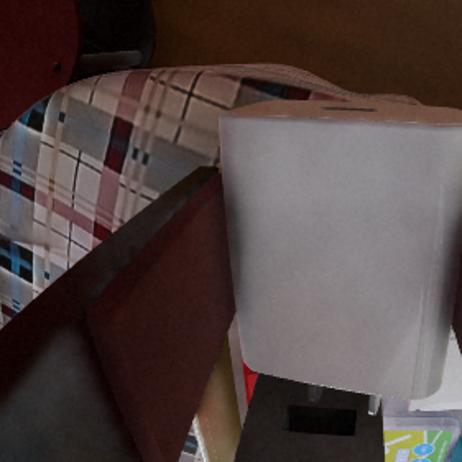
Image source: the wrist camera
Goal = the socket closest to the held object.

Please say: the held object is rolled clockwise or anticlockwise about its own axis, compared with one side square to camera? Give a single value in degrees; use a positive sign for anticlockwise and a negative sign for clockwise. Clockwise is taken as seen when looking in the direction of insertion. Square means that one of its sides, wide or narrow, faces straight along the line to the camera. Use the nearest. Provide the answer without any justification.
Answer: -16

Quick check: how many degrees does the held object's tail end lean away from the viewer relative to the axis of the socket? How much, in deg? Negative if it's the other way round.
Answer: 1

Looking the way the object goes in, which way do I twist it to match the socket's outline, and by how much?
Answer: Counterclockwise, 15°

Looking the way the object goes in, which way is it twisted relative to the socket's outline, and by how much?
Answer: Clockwise, 15°

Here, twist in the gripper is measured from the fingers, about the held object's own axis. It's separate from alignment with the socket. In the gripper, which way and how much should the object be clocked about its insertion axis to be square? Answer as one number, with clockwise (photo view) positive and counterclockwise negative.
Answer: -15°

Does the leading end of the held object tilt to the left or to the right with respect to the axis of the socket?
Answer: Right

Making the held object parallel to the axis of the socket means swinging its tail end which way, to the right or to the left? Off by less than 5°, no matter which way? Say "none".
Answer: none

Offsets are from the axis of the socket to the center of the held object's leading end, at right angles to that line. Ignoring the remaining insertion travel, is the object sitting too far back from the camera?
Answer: Yes.

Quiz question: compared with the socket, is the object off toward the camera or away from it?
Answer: Away from it
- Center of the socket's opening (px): [320, 420]
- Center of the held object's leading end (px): [345, 404]
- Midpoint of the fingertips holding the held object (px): [343, 239]
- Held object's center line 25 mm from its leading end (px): [345, 308]
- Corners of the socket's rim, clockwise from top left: [286, 404], [357, 409], [357, 436], [281, 430]
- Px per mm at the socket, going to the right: 4.7
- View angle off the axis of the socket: 41°
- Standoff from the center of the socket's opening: 3.2 mm
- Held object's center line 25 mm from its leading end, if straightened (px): [352, 310]
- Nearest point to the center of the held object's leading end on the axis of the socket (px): [320, 410]
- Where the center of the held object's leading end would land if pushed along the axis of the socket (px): [344, 414]
